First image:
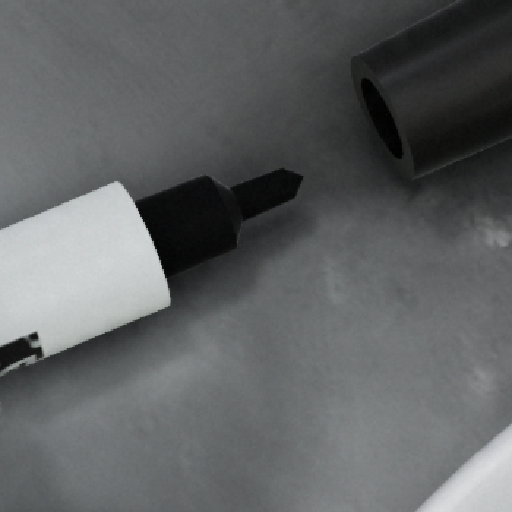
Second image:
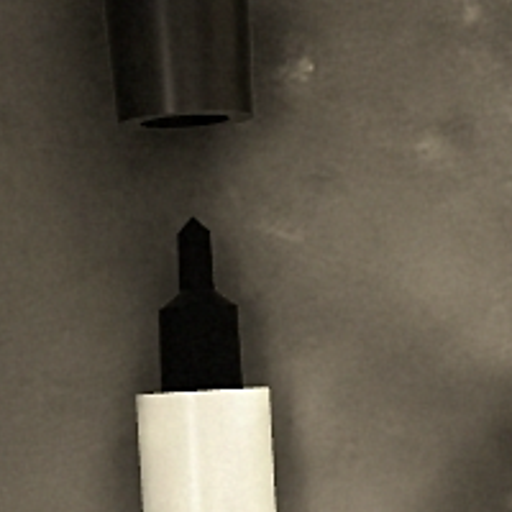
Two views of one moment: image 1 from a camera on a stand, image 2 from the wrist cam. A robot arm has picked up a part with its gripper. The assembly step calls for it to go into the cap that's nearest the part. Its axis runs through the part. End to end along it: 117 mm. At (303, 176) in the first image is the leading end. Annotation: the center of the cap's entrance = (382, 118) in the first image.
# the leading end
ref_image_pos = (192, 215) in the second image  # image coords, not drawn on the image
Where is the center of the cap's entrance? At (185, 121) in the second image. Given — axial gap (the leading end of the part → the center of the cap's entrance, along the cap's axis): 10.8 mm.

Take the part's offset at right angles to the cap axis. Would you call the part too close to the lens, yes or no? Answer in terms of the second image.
No

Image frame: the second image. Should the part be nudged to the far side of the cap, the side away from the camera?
No

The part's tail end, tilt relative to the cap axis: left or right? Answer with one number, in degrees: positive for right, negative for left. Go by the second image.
-1

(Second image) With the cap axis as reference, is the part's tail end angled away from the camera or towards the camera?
Towards

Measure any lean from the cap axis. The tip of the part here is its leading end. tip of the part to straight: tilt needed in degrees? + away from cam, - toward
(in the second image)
-3°
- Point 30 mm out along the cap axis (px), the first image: (153, 227)
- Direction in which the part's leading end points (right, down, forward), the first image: [0.90, -0.39, 0.17]
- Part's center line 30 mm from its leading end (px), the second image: (206, 467)
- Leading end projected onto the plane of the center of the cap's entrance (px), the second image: (186, 125)
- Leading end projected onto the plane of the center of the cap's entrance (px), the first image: (384, 137)

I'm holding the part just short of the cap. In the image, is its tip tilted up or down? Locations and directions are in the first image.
Down

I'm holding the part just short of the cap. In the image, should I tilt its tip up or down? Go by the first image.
Up

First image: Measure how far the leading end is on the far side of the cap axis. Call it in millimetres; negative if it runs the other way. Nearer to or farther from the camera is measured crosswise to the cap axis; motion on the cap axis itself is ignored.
3.3

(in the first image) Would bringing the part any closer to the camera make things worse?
No
